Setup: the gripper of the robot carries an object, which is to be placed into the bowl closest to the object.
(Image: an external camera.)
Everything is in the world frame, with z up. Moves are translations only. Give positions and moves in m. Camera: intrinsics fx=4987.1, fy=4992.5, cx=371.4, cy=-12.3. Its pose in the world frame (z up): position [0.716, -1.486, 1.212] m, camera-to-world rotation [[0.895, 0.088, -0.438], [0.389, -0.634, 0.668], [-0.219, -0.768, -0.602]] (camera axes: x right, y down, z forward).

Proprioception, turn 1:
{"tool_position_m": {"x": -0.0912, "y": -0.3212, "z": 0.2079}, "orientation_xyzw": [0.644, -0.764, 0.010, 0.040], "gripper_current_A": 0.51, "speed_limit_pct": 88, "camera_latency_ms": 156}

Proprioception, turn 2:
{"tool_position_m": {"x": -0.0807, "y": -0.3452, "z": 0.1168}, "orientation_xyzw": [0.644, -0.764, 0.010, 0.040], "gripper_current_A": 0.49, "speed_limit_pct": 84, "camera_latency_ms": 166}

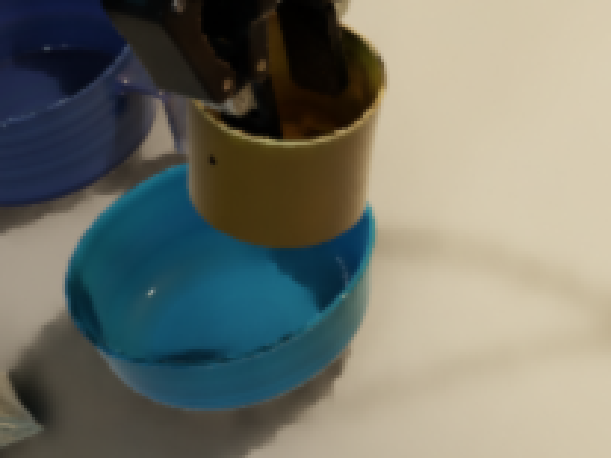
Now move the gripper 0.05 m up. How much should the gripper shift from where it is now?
{"x": 0.0000, "y": 0.0000, "z": 0.0500}
